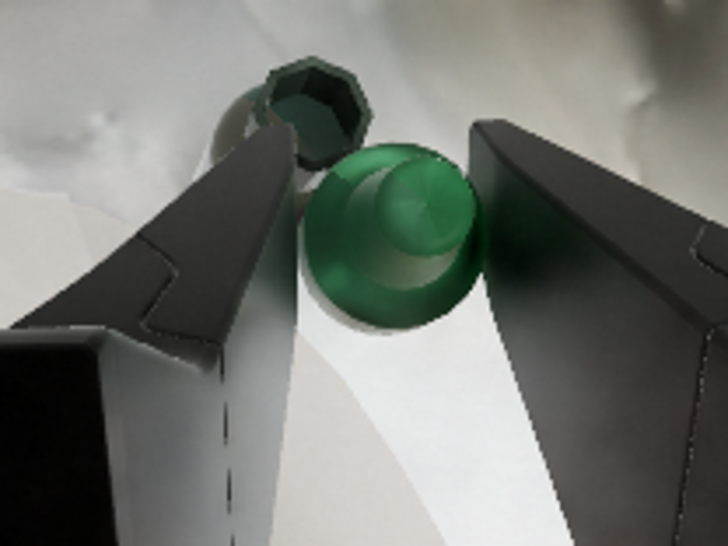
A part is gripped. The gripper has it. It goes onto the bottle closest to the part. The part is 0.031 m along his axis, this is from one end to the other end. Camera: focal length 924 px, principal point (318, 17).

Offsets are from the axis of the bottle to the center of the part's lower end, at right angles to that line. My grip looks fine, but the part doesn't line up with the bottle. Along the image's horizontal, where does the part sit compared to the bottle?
To the right of it.

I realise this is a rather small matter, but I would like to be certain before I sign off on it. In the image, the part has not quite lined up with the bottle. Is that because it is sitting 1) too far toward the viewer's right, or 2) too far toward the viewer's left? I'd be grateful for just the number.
1

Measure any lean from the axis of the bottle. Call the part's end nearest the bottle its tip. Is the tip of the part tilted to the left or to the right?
The tip is tilted to the right.

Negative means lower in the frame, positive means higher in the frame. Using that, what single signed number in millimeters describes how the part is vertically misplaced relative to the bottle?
-18 mm

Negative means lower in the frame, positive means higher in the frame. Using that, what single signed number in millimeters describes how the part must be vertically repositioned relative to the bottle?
+18 mm

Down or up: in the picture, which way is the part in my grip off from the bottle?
down

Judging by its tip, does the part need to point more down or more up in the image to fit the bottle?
down

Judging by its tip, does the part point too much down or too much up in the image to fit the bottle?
up
